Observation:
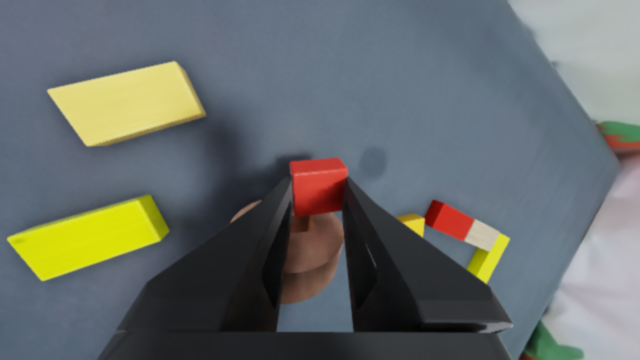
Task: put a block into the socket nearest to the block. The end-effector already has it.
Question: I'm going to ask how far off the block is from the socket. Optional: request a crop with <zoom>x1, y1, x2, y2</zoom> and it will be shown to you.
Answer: <zoom>210, 110, 390, 290</zoom>
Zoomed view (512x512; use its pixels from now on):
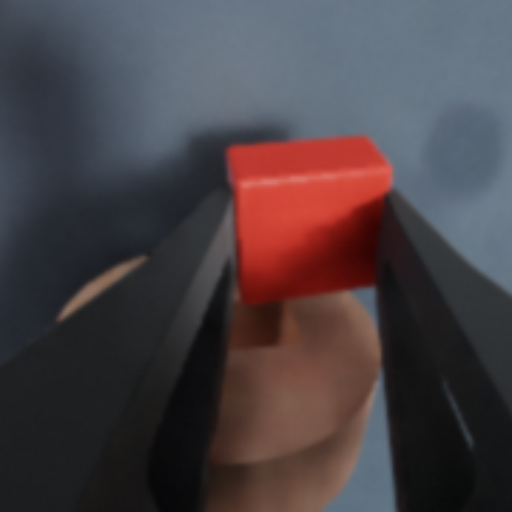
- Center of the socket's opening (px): (225, 324)
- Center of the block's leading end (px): (304, 275)
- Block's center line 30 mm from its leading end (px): (308, 156)
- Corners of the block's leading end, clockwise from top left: (232, 263), (357, 247), (379, 288), (241, 309)
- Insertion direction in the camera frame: [-0.14, 0.90, 0.41]
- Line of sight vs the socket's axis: 52°
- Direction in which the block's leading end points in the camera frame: [-0.03, 0.85, 0.53]
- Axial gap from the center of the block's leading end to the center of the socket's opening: 14 mm
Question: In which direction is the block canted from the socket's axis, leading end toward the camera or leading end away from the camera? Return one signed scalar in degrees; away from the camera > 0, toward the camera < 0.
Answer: 7
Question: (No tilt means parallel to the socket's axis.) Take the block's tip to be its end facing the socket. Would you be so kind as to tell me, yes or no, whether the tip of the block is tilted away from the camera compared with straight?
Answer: Yes
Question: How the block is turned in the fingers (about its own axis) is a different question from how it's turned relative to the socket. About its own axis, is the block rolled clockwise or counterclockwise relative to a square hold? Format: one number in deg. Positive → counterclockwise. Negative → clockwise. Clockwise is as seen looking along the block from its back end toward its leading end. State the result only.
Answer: 14
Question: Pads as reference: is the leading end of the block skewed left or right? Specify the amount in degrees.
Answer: Right, 1°
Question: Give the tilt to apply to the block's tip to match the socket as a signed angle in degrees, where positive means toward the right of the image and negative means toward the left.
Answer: -6°
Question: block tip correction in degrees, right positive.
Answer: -6
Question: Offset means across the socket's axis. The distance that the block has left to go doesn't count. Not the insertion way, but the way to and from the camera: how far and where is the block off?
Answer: 2 mm too far from the camera
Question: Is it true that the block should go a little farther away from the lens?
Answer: No
